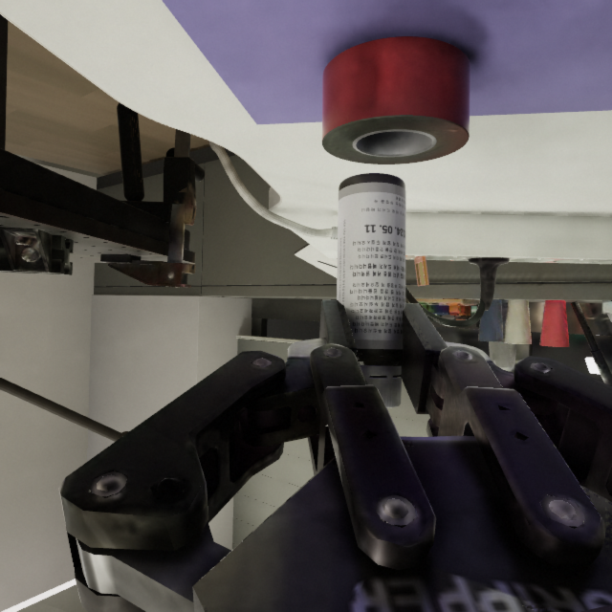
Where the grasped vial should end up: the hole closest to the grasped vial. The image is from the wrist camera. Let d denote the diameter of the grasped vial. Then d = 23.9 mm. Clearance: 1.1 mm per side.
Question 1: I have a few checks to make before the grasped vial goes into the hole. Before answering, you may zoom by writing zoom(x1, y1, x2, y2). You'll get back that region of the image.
zoom(110, 30, 480, 400)
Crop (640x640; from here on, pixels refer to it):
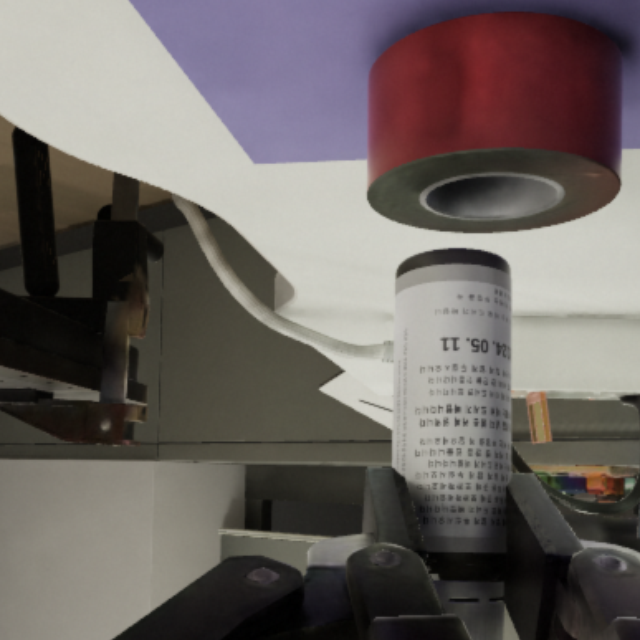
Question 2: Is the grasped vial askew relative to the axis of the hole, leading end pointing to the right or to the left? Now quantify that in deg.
left, 1°
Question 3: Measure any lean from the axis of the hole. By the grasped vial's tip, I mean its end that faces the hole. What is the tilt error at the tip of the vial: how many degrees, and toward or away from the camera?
5° away from the camera
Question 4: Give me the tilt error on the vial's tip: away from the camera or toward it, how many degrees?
Away from the camera, 5°
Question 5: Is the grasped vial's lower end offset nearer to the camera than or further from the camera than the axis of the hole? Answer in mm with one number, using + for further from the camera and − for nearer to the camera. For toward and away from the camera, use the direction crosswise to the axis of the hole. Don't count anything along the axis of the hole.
-3.1
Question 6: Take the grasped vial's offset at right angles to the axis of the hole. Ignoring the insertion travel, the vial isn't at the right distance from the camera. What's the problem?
It's too close to the camera.
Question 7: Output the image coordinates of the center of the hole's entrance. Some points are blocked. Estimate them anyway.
(491, 198)
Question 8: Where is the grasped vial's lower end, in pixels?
(453, 265)
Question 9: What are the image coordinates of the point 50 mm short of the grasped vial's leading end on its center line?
(450, 507)
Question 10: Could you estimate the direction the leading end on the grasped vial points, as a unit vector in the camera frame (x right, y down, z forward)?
[0.02, -1.00, 0.08]
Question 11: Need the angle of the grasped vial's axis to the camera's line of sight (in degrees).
71°
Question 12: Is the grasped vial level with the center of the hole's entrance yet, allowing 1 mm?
no
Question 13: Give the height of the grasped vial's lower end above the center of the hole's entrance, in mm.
14.6 mm
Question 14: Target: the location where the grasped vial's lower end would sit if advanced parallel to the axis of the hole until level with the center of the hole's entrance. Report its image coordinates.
(454, 194)
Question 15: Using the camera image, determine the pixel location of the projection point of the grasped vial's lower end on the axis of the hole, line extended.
(489, 268)
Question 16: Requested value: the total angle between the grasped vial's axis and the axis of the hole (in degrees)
5°
